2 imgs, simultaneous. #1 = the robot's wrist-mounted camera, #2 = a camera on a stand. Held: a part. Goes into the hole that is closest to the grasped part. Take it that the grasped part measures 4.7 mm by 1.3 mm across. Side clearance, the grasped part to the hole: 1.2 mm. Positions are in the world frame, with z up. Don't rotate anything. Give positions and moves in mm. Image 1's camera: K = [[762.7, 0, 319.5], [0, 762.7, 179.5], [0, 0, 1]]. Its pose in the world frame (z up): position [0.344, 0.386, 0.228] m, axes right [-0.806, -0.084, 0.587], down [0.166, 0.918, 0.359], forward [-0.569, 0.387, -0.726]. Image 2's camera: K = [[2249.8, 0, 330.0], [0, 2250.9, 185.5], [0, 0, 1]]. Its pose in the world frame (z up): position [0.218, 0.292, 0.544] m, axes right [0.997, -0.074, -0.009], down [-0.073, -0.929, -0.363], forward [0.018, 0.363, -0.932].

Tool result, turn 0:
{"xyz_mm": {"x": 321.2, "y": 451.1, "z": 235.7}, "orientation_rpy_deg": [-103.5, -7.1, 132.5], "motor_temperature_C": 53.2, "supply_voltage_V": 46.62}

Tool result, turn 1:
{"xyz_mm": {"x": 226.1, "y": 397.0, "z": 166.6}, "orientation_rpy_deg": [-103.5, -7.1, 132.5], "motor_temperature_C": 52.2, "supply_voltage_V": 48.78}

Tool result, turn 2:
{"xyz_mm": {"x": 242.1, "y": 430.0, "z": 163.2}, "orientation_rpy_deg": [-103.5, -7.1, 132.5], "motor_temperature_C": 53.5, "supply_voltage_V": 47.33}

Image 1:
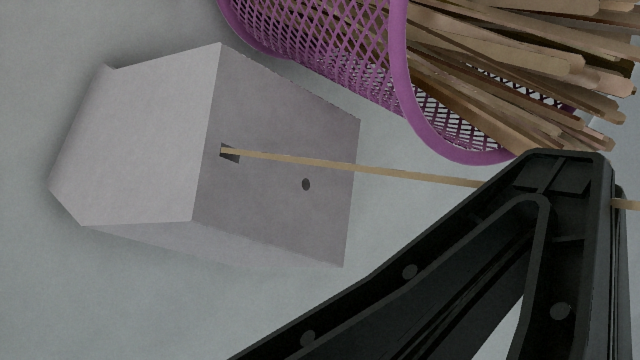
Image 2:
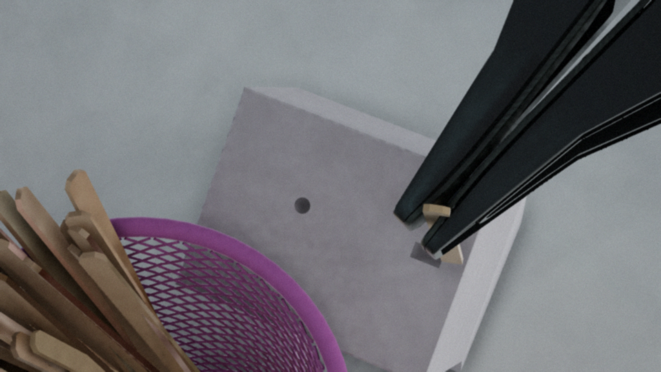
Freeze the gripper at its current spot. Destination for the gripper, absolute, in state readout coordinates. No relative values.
{"x": 242.1, "y": 430.0, "z": 163.2}
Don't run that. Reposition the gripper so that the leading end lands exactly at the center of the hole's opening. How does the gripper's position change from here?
{"x": -5.1, "y": 3.9, "z": -6.2}
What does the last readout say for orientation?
[-103.5, -7.1, 132.5]
